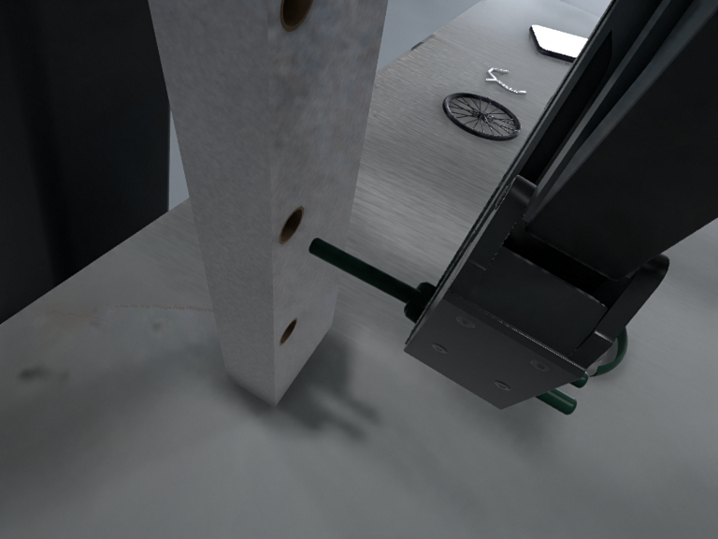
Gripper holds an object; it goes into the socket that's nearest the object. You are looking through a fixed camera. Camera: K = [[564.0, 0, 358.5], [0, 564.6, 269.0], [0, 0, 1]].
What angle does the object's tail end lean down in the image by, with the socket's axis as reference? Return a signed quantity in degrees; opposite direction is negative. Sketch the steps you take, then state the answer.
Leading end at [311, 243]
50 mm back along its center line: [488, 343]
If it were straight, that would be at [490, 343]
The difference has a component of 1.5 px down in the image
At about 4.19 px/mm, that's 1.5 / 4.19 = 0.4 mm
Its tail end leans asin(0.4 / 50) = 0° that way
Answer: 0
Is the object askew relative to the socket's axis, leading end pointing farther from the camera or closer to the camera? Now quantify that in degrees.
4 degrees closer
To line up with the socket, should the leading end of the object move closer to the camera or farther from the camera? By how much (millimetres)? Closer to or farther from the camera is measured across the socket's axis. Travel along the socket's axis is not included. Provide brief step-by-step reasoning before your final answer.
Leading end at [311, 243], socket at [291, 225]
Gap along the axis ≈ 5.7 mm
Pushed straight in, it lands at [292, 233]
Its miss has a component of 4.4 px farther from the camera
Scale that way ≈ 1.26 px/mm
Offset = 4.4 / 1.26 = 3.5 mm
Answer: 3.5 mm closer
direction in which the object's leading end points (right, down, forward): [-0.87, -0.49, 0.11]
